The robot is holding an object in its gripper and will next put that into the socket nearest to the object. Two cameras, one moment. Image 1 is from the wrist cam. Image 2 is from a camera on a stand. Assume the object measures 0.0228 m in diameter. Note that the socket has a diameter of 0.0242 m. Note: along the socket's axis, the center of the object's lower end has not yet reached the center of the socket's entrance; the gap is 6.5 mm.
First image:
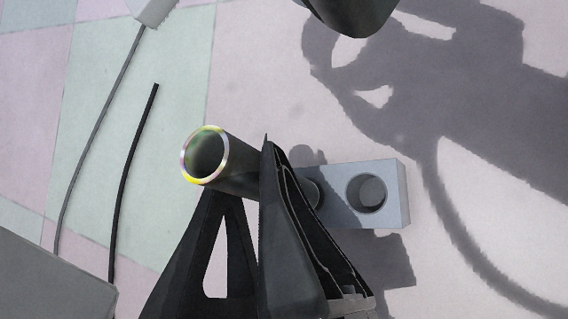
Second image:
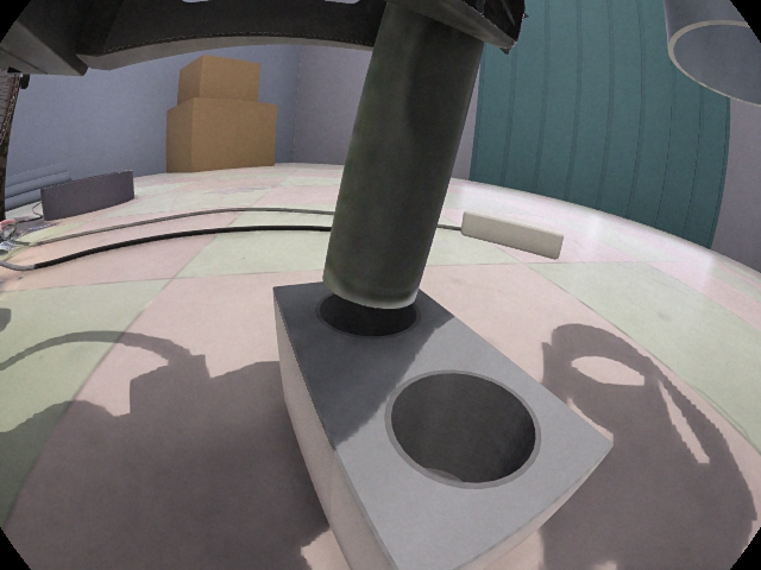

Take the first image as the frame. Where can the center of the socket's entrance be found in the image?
[306, 196]

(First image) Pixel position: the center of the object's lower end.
[302, 196]

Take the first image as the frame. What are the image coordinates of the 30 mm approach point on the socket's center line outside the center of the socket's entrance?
[286, 195]

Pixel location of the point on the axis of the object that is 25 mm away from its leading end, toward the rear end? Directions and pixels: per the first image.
[286, 189]

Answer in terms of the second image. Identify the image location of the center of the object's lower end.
[369, 285]

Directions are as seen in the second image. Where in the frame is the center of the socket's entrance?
[368, 309]

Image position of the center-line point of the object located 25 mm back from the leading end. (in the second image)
[394, 183]

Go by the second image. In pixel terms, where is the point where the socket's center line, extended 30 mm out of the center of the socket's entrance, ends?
[377, 187]

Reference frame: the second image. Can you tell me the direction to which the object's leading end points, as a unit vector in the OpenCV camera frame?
[-0.23, 0.90, 0.38]

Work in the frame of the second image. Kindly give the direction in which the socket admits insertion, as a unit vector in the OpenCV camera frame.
[-0.08, 0.91, 0.40]

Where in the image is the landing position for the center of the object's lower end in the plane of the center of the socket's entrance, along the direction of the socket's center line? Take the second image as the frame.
[367, 309]

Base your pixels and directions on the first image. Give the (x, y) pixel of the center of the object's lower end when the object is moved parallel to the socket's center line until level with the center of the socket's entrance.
[306, 196]

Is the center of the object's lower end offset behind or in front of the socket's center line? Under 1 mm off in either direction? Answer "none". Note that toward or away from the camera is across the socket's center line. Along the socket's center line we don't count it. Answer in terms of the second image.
none

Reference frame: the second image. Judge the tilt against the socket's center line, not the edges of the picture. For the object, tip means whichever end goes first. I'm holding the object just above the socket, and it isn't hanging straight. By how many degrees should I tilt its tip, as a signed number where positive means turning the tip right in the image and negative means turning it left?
9°

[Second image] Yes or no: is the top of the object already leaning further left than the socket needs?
no

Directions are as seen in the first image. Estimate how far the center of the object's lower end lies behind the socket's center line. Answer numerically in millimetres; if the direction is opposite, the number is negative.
0.1
